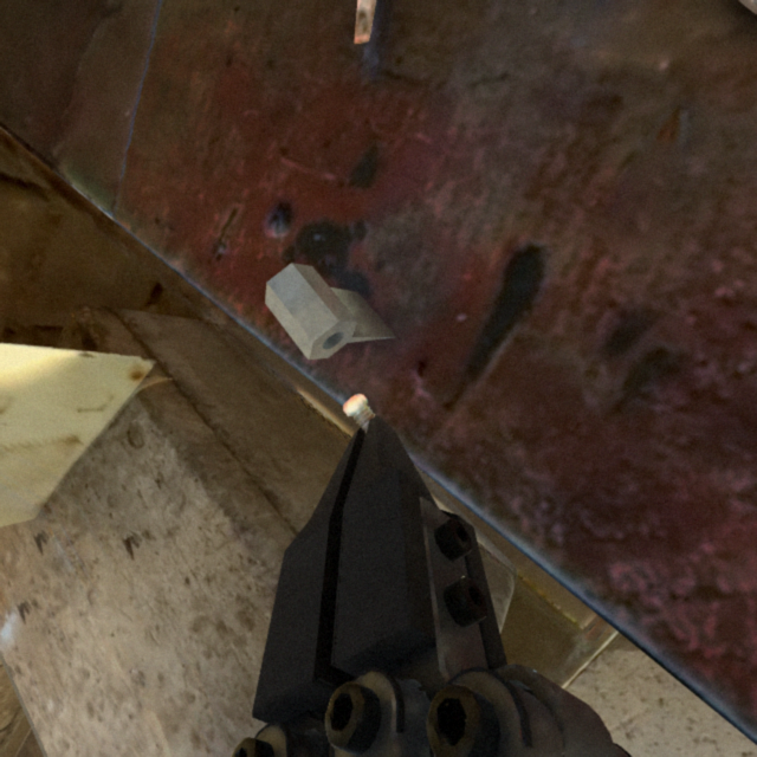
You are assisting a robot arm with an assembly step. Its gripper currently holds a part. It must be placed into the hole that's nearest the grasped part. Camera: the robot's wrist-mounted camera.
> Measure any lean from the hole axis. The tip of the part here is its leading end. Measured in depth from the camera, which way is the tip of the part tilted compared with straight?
Toward the camera
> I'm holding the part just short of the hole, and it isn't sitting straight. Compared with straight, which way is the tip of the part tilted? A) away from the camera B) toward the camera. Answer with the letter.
B
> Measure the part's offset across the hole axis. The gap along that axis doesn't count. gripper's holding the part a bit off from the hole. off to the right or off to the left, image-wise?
to the left
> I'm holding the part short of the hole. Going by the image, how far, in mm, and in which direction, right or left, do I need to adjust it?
5.9 mm, right
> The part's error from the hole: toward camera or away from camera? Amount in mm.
Toward camera, 8.3 mm.
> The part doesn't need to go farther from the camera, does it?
Yes, it does.
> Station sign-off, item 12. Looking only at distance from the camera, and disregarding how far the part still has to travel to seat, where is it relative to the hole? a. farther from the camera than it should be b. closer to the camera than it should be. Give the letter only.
b
